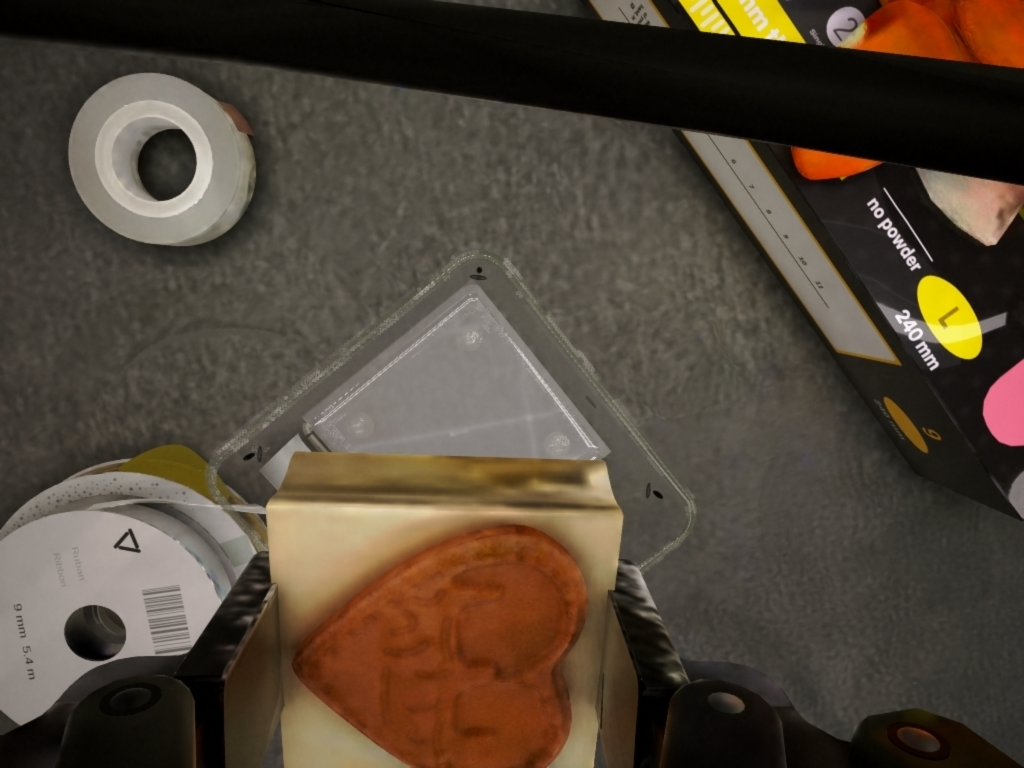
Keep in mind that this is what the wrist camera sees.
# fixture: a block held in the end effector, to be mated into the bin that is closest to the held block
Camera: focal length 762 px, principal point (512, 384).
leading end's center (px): (447, 585)
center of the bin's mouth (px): (457, 498)
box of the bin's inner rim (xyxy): [203, 247, 699, 726]
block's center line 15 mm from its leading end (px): (443, 643)
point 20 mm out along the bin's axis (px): (456, 522)
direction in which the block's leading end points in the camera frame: [-0.04, -0.36, 0.93]
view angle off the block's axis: 36°
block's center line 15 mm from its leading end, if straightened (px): (445, 625)
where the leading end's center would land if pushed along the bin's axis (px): (454, 473)
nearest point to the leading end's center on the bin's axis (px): (452, 622)
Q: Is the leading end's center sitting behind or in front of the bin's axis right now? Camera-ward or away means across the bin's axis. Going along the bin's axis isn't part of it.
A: in front
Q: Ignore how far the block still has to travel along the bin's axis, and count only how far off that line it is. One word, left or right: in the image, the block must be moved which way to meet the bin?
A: right
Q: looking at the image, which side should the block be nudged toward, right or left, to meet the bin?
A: right
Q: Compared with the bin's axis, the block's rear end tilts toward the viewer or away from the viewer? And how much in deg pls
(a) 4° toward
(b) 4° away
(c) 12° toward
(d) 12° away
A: d
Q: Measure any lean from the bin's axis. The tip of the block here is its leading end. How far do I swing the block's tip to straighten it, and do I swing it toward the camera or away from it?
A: 12°, away from the camera
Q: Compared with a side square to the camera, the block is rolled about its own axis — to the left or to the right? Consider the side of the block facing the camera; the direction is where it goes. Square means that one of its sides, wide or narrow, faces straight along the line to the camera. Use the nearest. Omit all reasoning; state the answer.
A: left
